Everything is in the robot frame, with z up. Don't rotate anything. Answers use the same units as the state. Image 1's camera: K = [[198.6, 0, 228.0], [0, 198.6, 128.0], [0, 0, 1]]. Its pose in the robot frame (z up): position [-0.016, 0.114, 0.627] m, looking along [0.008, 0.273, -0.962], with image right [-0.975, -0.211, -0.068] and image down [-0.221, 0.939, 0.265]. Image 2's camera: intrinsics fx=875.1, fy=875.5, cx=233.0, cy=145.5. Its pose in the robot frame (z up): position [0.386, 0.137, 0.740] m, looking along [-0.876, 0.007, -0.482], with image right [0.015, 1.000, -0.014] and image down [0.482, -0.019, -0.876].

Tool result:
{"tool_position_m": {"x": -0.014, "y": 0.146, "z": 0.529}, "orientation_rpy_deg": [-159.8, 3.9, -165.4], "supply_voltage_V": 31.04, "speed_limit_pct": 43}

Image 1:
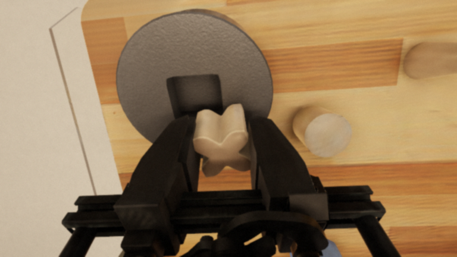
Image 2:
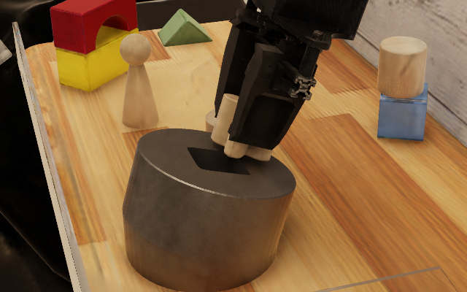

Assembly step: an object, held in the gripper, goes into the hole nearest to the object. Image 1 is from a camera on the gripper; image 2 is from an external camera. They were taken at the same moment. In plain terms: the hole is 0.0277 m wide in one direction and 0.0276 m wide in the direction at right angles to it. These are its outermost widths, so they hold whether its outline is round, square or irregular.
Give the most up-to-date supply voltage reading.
31.04 V
